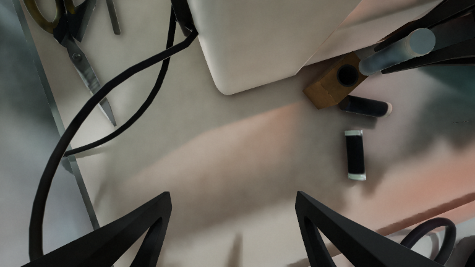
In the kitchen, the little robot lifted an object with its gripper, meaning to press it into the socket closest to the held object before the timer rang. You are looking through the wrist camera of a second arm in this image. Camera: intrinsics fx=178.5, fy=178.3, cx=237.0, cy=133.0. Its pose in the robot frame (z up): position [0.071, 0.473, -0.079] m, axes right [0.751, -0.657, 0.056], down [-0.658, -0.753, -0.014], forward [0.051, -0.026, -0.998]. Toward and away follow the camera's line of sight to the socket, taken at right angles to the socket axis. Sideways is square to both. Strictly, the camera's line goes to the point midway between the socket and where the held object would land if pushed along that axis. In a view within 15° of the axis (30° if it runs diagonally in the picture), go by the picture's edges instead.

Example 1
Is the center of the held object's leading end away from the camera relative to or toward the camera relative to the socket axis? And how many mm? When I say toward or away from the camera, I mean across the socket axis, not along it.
away, 3.1 mm

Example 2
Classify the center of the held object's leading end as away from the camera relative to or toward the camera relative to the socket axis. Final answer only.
away

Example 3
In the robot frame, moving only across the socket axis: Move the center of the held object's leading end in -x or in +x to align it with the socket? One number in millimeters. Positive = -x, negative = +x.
2.8
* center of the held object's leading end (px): (367, 66)
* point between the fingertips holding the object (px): (380, 60)
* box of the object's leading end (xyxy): [358, 56, 377, 75]

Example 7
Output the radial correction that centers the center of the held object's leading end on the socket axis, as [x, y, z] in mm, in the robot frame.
[-2.8, 1.5, 0.0]
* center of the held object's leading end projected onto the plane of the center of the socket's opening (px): (350, 75)
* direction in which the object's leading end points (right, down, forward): [0.05, -0.07, 1.00]

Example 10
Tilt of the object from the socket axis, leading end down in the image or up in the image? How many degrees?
up, 1°
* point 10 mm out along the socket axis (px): (354, 72)

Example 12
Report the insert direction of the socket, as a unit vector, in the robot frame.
[0.00, 0.00, -1.00]
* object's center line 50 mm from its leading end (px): (422, 41)

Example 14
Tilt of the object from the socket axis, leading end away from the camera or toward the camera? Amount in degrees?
away, 8°

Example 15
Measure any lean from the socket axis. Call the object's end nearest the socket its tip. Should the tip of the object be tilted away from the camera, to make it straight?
No
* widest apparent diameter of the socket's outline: 19 px
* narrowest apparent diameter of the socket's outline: 18 px
